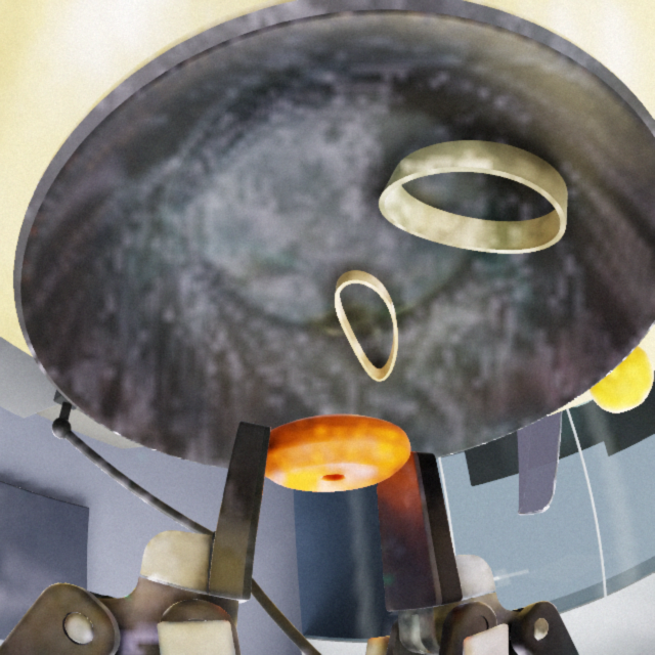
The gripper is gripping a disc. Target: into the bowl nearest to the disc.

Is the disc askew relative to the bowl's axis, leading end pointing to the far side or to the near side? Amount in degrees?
Far side, 7°

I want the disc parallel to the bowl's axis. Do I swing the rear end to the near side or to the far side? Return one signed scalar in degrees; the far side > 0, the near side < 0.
+7

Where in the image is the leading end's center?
(332, 436)

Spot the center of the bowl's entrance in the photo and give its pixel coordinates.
(377, 417)

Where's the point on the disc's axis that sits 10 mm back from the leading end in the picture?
(334, 472)

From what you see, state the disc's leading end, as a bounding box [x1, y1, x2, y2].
[269, 408, 394, 456]

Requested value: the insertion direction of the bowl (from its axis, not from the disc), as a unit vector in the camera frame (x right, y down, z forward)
[-0.07, -0.82, 0.57]

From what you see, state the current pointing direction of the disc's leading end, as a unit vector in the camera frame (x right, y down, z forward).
[-0.05, -0.74, 0.67]

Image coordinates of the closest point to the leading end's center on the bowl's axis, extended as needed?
(379, 431)

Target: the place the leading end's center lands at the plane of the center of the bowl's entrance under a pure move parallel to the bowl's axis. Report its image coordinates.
(330, 421)
